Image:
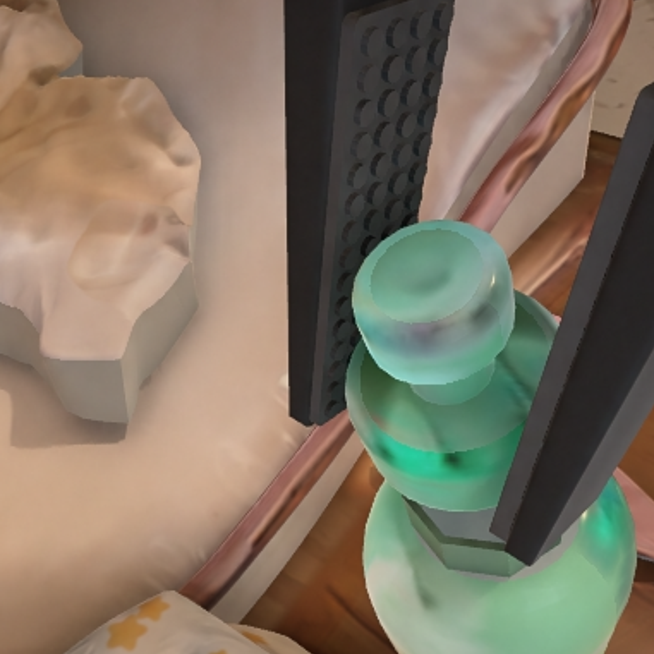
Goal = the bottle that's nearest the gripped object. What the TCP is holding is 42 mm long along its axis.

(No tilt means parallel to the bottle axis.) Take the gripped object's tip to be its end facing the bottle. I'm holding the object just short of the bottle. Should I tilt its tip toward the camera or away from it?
Toward the camera.
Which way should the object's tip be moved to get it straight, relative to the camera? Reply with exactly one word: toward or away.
toward
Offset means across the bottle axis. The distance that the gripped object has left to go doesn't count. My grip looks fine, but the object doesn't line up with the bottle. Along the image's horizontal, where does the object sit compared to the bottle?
To the left of it.
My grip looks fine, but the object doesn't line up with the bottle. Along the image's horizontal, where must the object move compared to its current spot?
To the right of it.
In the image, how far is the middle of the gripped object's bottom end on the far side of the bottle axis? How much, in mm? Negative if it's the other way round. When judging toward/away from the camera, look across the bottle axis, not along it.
8.2
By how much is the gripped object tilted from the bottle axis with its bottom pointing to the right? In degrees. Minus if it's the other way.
3
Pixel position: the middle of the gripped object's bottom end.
(464, 419)
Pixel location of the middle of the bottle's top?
(483, 476)
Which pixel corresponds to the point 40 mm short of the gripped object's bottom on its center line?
(427, 285)
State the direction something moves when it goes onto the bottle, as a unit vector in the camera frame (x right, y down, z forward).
[0.34, 0.40, 0.85]
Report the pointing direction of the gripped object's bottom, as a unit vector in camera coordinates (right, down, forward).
[0.39, 0.36, 0.85]
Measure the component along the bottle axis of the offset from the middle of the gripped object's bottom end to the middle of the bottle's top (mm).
6.1 mm
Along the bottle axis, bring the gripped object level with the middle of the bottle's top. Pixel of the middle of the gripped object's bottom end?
(466, 435)
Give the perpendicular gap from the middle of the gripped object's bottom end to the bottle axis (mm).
8.5 mm
